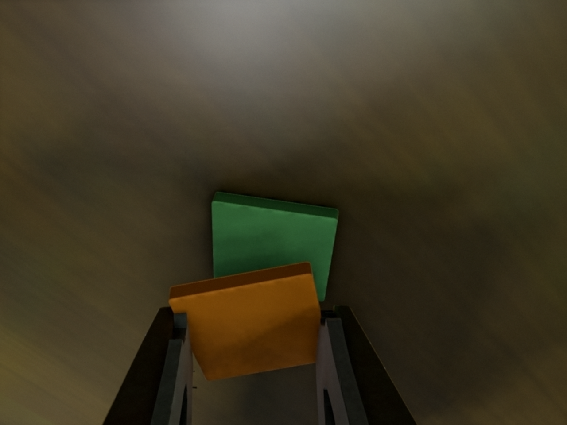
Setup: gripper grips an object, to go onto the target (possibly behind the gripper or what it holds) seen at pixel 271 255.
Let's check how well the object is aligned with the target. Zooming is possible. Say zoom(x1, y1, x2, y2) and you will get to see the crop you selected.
zoom(130, 145, 410, 425)
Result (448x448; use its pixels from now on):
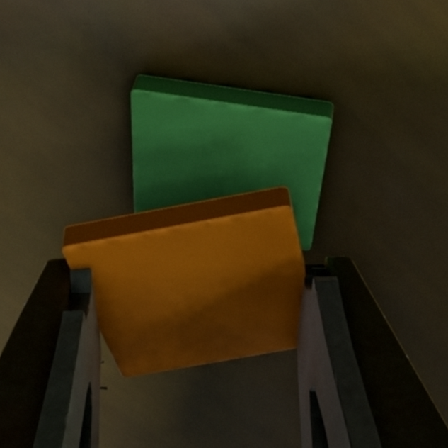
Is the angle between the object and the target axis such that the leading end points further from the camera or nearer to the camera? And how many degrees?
3.7° further
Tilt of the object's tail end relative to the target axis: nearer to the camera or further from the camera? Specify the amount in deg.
3.7° nearer
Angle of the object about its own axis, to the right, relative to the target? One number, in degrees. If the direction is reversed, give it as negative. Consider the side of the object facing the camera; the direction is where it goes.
-13.9
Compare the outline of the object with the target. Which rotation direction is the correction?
Clockwise
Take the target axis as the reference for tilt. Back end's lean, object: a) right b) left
a
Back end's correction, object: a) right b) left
b
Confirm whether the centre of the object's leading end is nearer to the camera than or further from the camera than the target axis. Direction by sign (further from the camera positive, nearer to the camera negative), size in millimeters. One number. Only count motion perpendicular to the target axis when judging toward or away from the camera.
0
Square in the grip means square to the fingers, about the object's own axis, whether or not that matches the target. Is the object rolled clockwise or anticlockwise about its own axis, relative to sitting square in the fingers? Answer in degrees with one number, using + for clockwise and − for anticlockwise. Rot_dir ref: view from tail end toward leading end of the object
-12.6
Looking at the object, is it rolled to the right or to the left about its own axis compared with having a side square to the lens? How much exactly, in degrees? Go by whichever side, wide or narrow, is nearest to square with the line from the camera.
10.5° left
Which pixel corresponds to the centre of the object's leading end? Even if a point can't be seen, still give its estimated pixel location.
(198, 277)
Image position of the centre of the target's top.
(225, 175)
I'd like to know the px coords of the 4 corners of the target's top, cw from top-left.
(129, 89), (333, 119), (310, 252), (133, 224)
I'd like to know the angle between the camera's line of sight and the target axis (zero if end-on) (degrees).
46.6
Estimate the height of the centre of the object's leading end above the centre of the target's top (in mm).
17
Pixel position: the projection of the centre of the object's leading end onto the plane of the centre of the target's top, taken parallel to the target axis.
(222, 174)
